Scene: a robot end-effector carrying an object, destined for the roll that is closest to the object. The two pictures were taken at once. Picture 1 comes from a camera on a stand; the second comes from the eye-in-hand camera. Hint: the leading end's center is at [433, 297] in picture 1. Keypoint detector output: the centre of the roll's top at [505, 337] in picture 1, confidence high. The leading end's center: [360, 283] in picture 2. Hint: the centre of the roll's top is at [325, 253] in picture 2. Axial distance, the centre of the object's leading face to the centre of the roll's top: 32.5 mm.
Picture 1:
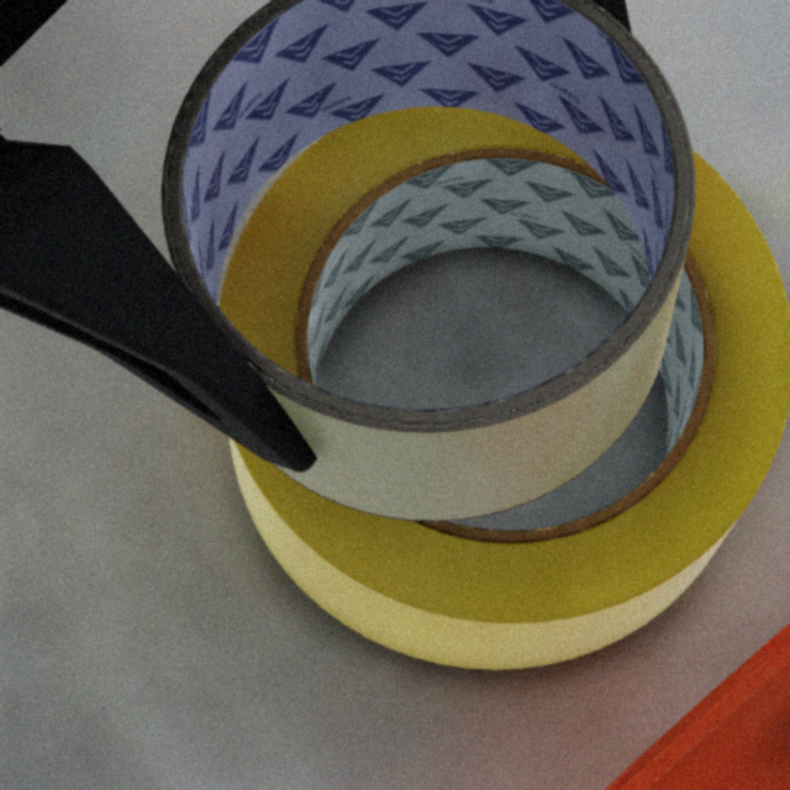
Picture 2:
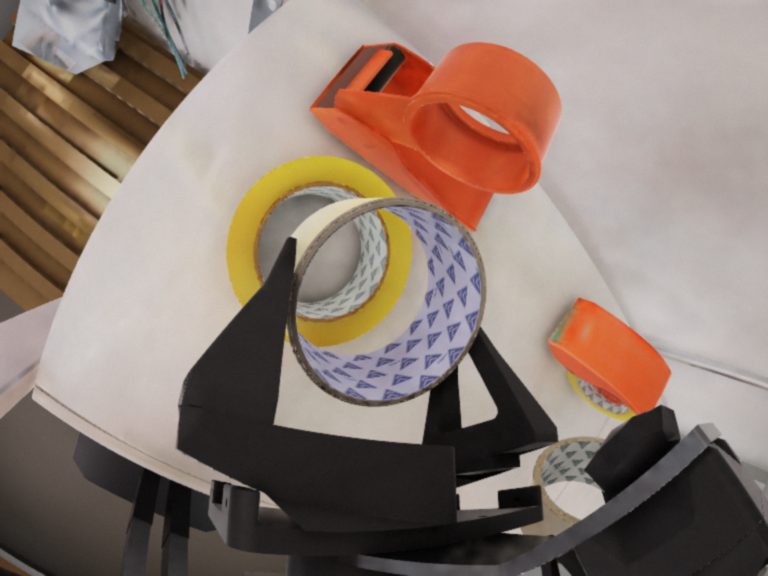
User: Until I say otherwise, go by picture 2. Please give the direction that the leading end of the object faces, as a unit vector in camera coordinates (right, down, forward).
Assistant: [-0.38, -0.23, 0.89]

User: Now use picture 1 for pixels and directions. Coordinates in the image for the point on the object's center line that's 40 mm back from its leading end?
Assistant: [427, 194]

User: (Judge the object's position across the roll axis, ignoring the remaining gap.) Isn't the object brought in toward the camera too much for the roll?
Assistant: Yes

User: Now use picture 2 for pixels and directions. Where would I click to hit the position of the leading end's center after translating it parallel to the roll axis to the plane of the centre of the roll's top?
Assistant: [341, 275]

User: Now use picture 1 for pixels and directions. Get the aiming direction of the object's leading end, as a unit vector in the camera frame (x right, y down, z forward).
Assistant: [0.04, 0.36, 0.93]

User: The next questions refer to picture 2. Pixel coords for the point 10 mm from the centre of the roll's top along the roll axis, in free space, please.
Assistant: [329, 254]

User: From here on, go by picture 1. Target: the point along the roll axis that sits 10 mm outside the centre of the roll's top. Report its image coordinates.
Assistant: [509, 319]

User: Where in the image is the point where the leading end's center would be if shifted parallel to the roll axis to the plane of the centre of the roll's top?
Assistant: [426, 360]

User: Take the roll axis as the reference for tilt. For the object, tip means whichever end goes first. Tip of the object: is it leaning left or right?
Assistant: Right.

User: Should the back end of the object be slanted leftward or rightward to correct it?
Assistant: It should be slanted rightward.

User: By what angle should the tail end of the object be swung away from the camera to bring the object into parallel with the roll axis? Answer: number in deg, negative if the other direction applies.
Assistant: -2

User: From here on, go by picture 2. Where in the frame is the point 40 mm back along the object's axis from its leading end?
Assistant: [393, 306]

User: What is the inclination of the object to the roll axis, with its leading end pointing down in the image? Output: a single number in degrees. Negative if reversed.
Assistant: -4
